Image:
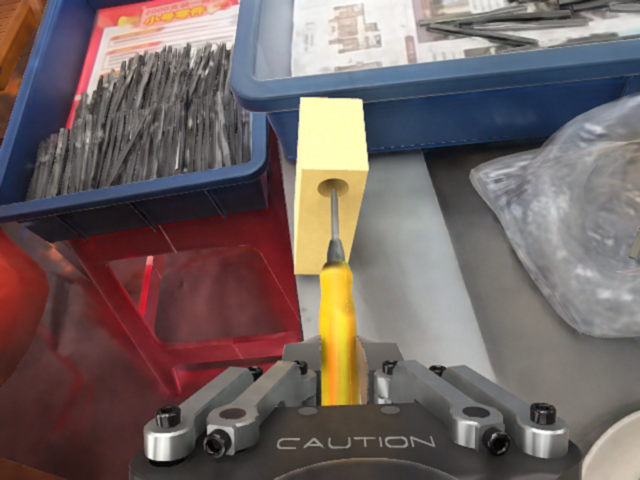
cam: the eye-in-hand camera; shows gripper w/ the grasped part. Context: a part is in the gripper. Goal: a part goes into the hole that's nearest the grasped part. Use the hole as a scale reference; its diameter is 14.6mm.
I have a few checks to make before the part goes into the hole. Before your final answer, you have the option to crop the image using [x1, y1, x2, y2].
[290, 140, 420, 270]
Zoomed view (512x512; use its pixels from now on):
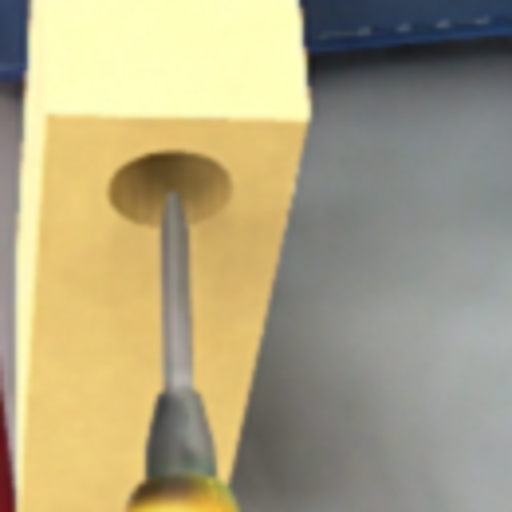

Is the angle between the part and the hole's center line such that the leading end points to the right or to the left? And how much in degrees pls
1.3° right

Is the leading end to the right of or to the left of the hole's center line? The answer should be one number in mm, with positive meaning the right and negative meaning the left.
0.3

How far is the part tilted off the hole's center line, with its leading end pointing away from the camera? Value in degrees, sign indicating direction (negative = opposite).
-6.2

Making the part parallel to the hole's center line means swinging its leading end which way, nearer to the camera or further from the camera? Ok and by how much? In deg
6.2° further
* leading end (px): (173, 195)
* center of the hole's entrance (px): (170, 190)
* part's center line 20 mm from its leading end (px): (177, 347)
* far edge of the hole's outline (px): (172, 228)
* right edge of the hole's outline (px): (233, 187)
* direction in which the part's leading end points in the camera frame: [-0.01, -0.90, 0.44]
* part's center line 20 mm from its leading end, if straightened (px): (180, 337)
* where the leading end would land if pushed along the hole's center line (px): (172, 185)
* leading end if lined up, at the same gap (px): (170, 199)
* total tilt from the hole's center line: 6.4°
